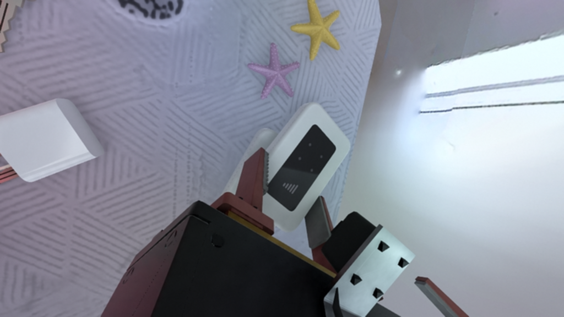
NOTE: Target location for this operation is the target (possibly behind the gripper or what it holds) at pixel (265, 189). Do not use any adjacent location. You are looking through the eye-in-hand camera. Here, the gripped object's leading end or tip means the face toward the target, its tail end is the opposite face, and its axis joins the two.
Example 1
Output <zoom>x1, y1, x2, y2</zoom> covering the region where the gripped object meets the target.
<zoom>100, 20, 380, 300</zoom>
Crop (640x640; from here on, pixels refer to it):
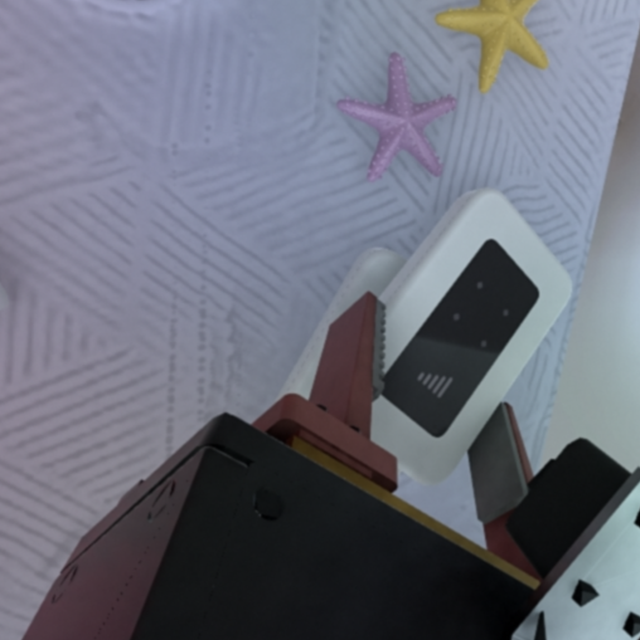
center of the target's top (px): (377, 387)
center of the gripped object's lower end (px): (444, 332)
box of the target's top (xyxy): [246, 241, 493, 517]
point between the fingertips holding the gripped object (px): (426, 370)
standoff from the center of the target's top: 12.4 mm
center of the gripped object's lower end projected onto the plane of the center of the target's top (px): (431, 325)
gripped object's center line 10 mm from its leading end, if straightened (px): (455, 339)
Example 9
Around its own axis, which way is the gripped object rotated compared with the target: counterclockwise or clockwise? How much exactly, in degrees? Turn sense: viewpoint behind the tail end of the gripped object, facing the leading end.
clockwise, 11.9°
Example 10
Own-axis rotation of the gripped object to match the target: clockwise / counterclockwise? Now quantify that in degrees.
counterclockwise, 11.9°
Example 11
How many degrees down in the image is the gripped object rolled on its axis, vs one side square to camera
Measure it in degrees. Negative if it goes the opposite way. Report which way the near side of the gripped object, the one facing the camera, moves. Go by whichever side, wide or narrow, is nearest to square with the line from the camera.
-27.1
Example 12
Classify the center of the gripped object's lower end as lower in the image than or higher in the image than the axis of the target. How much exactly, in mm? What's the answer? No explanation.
higher, 22.6 mm
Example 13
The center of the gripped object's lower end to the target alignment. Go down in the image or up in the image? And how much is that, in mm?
down, 22.6 mm
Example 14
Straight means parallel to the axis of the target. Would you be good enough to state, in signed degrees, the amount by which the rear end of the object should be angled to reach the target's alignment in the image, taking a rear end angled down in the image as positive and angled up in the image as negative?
+5.6°
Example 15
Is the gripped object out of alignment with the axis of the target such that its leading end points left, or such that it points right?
left
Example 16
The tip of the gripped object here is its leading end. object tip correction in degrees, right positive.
6.5
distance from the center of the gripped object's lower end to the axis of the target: 31.5 mm
